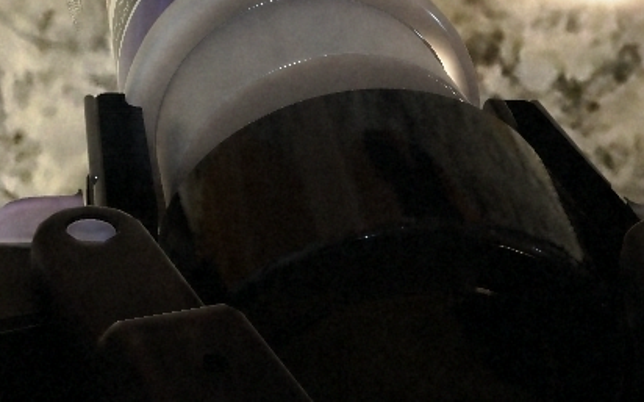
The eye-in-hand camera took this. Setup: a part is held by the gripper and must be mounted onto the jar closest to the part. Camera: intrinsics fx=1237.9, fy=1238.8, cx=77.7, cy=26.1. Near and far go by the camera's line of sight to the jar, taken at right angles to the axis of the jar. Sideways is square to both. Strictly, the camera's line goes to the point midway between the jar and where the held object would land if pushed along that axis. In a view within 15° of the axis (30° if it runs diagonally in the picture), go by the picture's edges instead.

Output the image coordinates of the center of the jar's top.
(335, 206)
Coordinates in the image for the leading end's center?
(354, 249)
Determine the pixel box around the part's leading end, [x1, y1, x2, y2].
[156, 86, 556, 385]
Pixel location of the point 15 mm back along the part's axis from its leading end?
(384, 350)
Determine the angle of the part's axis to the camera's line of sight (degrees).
45
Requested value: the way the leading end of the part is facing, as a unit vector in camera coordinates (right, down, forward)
[-0.01, -0.54, 0.84]
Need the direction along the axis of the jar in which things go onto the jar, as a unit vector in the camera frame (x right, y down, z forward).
[-0.03, -0.36, 0.93]
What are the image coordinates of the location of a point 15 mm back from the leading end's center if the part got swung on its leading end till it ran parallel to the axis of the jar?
(389, 327)
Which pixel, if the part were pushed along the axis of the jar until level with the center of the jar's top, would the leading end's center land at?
(342, 221)
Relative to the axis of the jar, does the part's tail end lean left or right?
left
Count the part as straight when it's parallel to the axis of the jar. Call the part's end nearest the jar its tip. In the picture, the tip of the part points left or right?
right
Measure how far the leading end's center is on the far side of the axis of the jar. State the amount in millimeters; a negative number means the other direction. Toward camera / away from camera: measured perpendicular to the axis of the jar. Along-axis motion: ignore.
2.2
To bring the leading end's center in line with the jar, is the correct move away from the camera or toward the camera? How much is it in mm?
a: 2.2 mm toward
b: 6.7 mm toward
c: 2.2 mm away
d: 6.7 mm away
a
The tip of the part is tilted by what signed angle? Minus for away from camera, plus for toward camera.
+10°
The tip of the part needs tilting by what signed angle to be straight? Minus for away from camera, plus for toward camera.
-10°
